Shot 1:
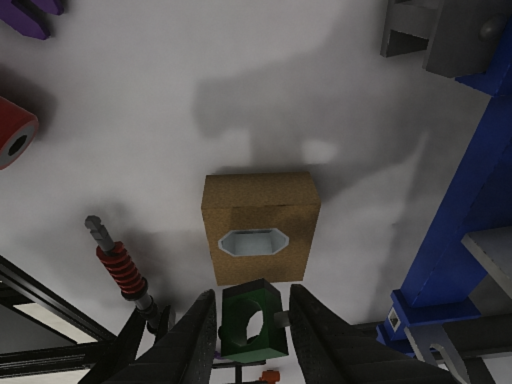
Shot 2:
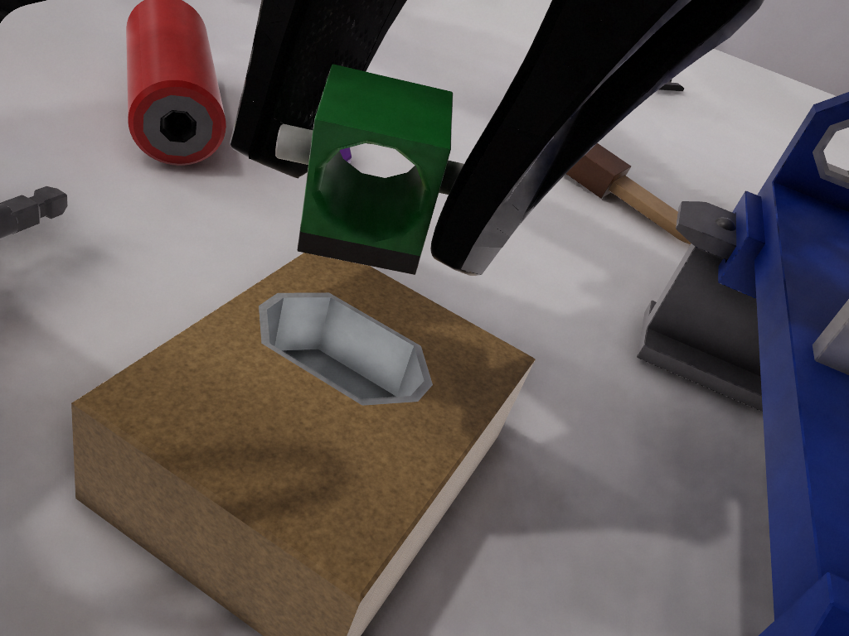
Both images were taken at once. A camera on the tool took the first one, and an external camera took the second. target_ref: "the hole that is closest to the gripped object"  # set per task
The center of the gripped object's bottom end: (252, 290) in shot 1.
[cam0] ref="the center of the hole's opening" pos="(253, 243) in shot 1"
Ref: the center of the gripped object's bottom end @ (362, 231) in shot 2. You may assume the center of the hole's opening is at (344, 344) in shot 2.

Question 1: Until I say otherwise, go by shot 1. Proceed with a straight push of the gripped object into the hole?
No. Swing the gripped object's rear end 5.4 degrees towards the camera, pivoting on its leading end. Move the gripped object 2.4 mm right. Then slide it straight in.
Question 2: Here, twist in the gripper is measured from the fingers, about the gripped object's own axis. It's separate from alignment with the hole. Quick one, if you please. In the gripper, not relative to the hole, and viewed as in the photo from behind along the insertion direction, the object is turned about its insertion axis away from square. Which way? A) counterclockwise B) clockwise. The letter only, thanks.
A
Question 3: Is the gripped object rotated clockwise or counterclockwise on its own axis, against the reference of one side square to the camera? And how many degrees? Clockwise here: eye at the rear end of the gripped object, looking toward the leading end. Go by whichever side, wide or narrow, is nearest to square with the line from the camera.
Counterclockwise, 26.7 degrees
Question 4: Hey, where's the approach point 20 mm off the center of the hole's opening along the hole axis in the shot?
(255, 274)
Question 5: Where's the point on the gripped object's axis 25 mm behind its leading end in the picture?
(255, 349)
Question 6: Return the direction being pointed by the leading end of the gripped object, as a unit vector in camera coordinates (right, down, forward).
[-0.07, -0.72, 0.69]
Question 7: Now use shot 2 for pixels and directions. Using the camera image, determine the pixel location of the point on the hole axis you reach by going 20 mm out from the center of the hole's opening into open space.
(363, 271)
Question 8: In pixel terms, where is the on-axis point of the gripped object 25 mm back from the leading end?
(386, 116)
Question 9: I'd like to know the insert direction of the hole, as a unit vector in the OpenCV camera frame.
[-0.26, 0.75, 0.61]
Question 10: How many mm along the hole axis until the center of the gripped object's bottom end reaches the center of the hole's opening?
28.3 mm
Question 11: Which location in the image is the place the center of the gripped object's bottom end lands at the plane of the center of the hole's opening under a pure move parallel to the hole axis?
(335, 339)
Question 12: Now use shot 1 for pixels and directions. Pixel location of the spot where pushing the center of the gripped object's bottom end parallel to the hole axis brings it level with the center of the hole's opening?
(249, 243)
